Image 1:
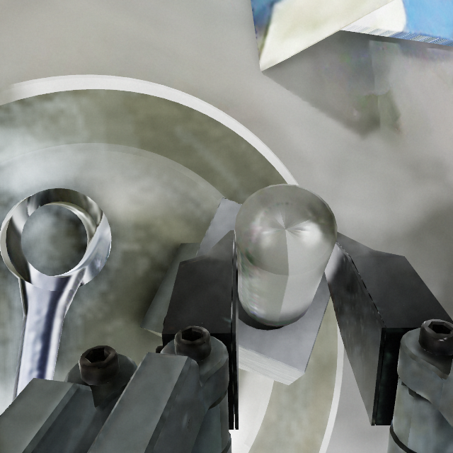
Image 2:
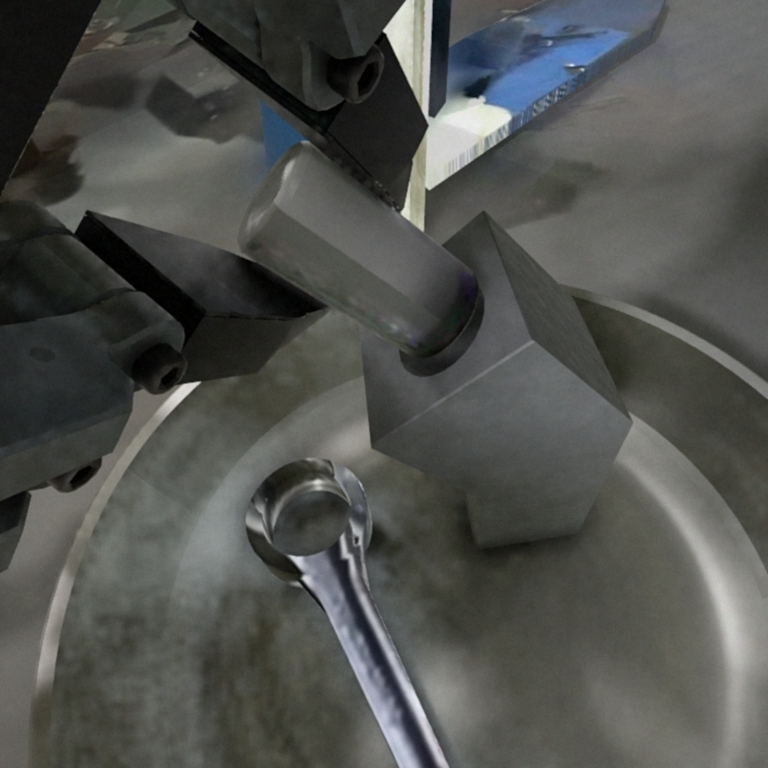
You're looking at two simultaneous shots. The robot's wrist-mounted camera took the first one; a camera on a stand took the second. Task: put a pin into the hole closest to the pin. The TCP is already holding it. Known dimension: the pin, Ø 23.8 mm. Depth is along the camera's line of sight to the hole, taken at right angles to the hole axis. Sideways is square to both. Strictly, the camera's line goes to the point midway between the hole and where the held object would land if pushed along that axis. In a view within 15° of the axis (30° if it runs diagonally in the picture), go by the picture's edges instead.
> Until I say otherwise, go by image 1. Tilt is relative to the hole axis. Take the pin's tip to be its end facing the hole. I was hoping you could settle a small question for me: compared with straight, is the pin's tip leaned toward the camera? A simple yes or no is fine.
Yes

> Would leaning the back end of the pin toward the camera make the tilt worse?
No
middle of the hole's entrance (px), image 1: [266, 289]
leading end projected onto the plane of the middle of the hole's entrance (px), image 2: [448, 319]
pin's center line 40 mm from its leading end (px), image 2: [298, 215]
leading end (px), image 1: [275, 290]
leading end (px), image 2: [441, 314]
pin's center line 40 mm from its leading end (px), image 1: [284, 237]
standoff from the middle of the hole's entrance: 2.5 mm
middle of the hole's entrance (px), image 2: [439, 326]
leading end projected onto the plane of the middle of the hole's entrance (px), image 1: [274, 292]

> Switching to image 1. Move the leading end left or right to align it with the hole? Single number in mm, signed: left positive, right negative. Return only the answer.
2.8
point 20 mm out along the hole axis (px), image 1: [271, 271]
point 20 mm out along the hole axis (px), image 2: [379, 283]

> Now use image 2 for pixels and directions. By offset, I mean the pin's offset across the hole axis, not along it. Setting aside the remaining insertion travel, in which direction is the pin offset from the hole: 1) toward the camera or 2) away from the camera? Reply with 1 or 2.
1

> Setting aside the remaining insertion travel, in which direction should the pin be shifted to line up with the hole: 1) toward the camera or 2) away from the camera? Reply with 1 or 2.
2

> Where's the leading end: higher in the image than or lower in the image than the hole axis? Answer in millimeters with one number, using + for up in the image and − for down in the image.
2.6

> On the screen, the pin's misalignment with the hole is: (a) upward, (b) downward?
(a) upward
